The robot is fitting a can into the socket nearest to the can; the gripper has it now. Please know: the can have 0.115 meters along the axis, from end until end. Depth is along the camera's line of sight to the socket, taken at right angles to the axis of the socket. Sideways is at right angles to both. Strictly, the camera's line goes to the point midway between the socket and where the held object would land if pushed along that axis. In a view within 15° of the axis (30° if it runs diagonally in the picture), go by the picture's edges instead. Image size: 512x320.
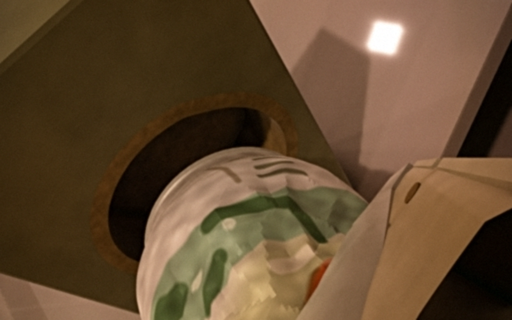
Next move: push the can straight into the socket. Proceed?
No. Tilt the can's back end 3 degrees to the right and 20 degrees away from the viewer, pivoting on its leading end. Then slide it straight in.
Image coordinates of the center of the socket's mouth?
x=206, y=191
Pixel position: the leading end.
x=235, y=229
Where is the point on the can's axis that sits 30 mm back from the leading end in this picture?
x=275, y=291
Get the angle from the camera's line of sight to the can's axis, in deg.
38 degrees
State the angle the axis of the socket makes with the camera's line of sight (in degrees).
52 degrees
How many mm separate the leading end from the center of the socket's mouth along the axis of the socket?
19 mm
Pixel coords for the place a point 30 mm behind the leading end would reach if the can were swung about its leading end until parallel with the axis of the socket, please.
x=294, y=304
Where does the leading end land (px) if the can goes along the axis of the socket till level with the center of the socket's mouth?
x=205, y=191
